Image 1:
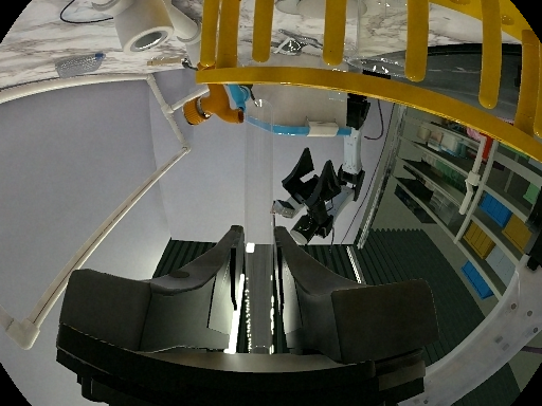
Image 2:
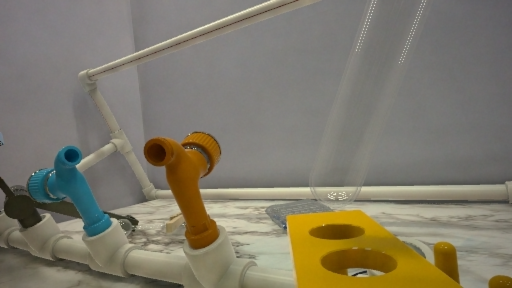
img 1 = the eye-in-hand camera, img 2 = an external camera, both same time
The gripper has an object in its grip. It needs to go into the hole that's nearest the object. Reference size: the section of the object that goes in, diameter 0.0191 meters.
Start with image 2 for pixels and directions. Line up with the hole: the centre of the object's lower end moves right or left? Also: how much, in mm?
2.7 mm right
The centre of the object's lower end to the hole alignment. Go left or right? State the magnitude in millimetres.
2.7 mm right
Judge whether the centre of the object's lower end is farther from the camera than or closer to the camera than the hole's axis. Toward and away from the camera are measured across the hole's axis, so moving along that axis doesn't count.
closer
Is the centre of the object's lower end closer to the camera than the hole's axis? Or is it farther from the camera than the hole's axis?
closer
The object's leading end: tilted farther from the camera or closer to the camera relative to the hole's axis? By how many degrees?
12° farther
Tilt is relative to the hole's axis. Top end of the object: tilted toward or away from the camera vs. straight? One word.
toward
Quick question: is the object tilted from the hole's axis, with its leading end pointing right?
no
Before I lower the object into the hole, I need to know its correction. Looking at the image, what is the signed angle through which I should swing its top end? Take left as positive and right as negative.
23°
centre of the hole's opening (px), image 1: (251, 82)
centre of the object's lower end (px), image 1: (259, 100)
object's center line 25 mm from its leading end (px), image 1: (259, 133)
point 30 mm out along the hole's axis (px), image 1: (249, 124)
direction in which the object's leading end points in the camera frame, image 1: [0.00, -1.00, -0.07]
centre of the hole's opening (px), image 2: (336, 231)
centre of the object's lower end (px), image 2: (326, 204)
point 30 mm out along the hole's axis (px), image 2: (329, 157)
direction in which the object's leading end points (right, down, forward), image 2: [-0.26, 0.93, 0.26]
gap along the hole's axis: 12.3 mm
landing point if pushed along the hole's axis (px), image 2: (329, 235)
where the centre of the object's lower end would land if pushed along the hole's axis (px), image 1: (260, 83)
